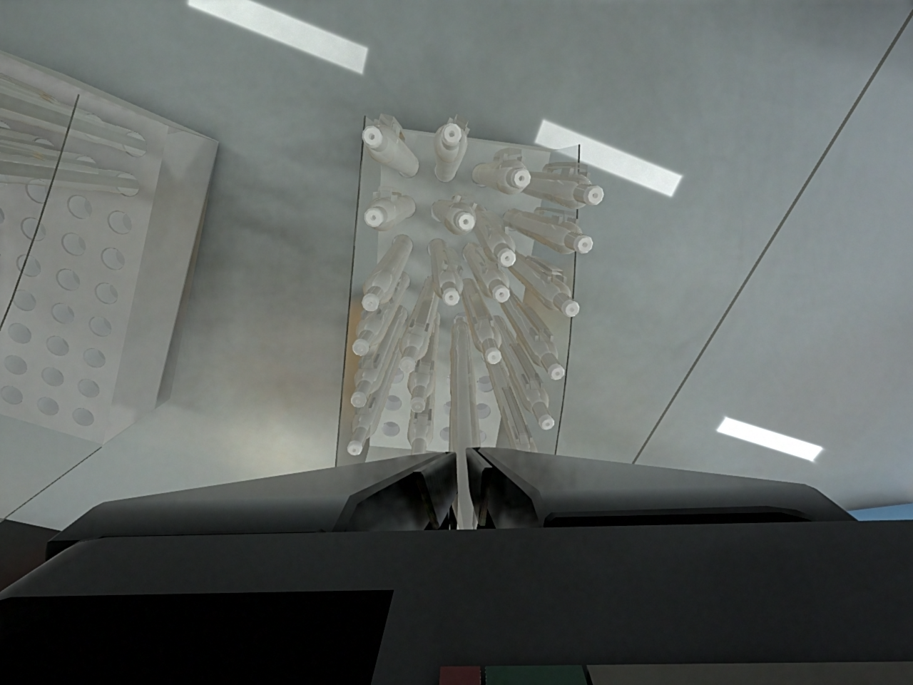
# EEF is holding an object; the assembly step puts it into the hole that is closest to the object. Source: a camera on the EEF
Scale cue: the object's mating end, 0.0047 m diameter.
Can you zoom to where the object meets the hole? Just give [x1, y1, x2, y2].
[420, 260, 520, 360]
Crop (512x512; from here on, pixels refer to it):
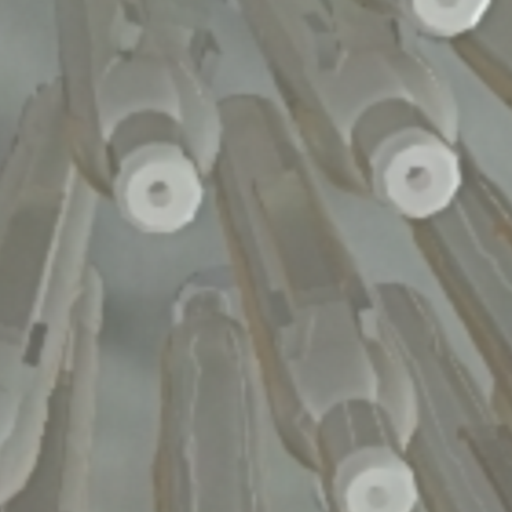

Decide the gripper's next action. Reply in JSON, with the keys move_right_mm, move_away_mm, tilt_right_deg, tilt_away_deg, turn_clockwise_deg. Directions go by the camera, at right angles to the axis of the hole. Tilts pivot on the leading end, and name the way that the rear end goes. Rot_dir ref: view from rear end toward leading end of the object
{"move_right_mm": 1.4, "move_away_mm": 1.9, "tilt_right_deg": 1, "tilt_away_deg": 0, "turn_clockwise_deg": 0}
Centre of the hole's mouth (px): [222, 313]
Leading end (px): [207, 305]
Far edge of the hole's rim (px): [226, 357]
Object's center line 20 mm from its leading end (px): [210, 378]
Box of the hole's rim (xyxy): [175, 269, 269, 357]
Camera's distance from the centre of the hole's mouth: 21.3 cm
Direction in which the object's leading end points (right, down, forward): [0.00, -0.39, 0.92]
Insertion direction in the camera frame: [-0.02, -0.39, 0.92]
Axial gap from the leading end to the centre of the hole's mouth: 2 mm
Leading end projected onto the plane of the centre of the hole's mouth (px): [207, 298]
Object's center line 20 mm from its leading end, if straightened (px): [213, 378]
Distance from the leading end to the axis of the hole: 2 mm
